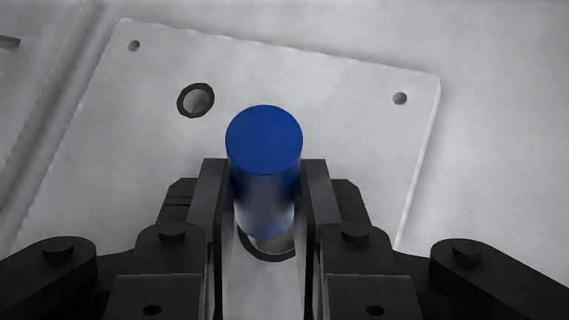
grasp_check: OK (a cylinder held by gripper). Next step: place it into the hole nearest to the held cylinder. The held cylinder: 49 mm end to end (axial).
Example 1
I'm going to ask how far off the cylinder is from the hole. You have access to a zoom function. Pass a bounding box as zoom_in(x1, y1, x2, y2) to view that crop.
zoom_in(110, 60, 370, 320)
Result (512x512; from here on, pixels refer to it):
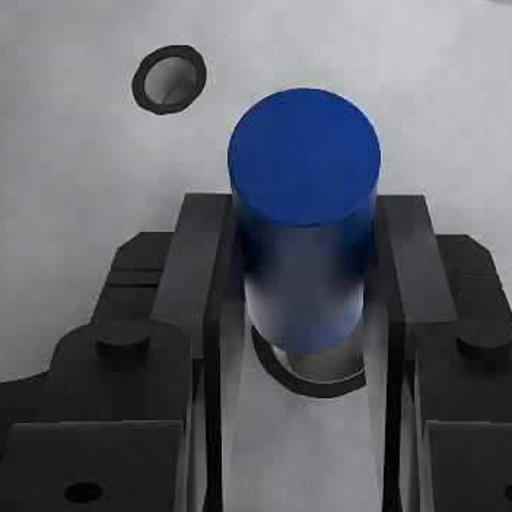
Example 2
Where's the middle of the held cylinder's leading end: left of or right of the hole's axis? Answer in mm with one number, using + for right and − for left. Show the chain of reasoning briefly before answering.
Leading end at (305, 299), hole at (328, 323)
Gap along the axis ≈ 5.6 mm
Pushed straight in, it lands at (314, 311)
Its miss has a component of 14.3 px left
Scale that way ≈ 6.89 px/mm
Offset = 14.3 / 6.89 = 2.1 mm
=> -2.1
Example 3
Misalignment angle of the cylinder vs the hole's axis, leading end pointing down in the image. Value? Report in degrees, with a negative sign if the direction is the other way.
-1
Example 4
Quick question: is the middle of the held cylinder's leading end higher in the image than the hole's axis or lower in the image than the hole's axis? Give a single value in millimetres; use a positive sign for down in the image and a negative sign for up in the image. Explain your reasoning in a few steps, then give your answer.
Leading end at (305, 299), hole at (328, 323)
Gap along the axis ≈ 5.6 mm
Pushed straight in, it lands at (314, 311)
Its miss has a component of 12.7 px up in the image
Scale that way ≈ 6.73 px/mm
Offset = 12.7 / 6.73 = 1.9 mm
=> -1.9
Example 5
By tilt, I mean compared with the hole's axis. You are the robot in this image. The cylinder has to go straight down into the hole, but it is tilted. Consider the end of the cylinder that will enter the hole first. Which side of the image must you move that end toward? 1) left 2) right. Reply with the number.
2
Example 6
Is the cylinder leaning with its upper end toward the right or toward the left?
Its upper end is leaning toward the right.
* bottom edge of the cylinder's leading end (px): (304, 355)
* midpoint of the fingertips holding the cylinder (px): (304, 292)
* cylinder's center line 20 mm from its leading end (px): (304, 250)
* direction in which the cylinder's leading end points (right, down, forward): [-0.03, 0.38, 0.93]
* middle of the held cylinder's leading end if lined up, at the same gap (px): (319, 311)
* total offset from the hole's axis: 2.8 mm
